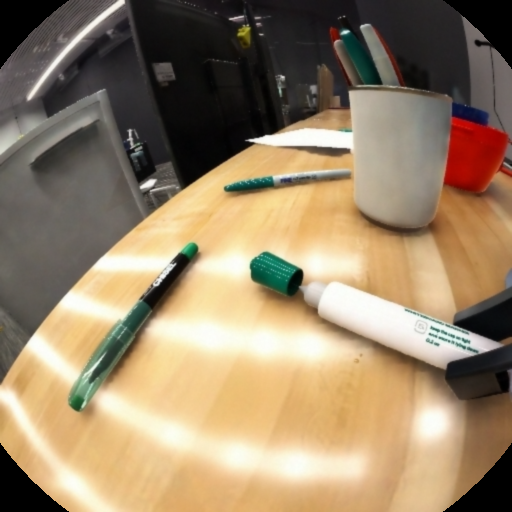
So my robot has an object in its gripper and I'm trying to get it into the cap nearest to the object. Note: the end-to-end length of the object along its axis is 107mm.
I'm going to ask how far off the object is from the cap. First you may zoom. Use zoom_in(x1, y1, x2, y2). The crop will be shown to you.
zoom_in(280, 250, 390, 360)
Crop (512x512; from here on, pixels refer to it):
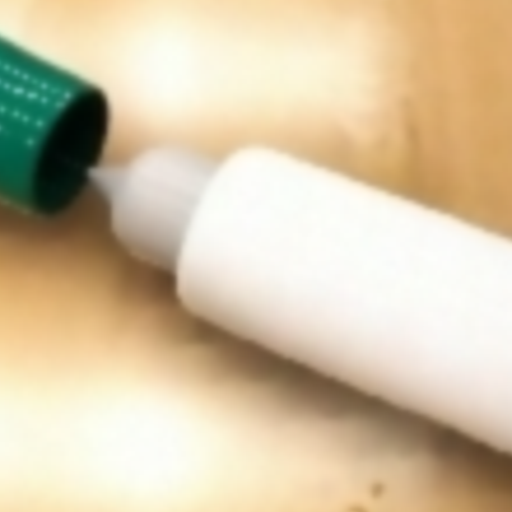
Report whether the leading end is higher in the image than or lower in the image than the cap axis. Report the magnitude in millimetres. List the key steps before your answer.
Leading end at [89, 172], cap at [72, 153]
Gap along the axis ≈ 2.1 mm
Pushed straight in, it lands at [72, 164]
Its miss has a component of 10.1 px toward the bottom of the picture
Scale that way ≈ 9.52 px/mm
Offset = 10.1 / 9.52 = 1.1 mm
Answer: 1.1 mm lower
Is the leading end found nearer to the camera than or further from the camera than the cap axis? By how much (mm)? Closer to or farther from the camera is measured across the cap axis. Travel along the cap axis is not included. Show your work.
Leading end at [89, 172], cap at [72, 153]
Gap along the axis ≈ 2.1 mm
Pushed straight in, it lands at [72, 164]
Its miss has a component of 5.6 px further from the camera
Scale that way ≈ 3.92 px/mm
Offset = 5.6 / 3.92 = 1.4 mm
Answer: 1.4 mm further
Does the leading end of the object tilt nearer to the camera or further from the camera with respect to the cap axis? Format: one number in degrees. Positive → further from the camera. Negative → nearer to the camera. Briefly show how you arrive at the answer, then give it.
If it were straight, the object would be seen about 67° from end-on
It's seen about 65° from end-on
Its rear end leans 67 - 65 = 2° nearer to the camera, so its leading end points further from the camera
Answer: +2
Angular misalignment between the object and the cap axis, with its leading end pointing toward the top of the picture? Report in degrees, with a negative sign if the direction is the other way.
-2
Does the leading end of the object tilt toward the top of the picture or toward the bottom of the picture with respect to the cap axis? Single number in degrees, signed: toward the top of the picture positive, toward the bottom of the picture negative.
-2
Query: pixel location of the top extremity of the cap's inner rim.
[99, 93]
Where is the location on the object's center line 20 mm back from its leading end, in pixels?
[259, 243]
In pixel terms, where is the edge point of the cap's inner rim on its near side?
[45, 140]
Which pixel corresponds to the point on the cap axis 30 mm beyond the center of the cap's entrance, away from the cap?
[331, 272]
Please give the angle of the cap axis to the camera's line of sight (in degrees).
65
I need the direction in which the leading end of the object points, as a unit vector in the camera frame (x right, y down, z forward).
[-0.73, -0.28, 0.62]
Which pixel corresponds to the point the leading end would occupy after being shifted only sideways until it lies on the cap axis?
[88, 161]
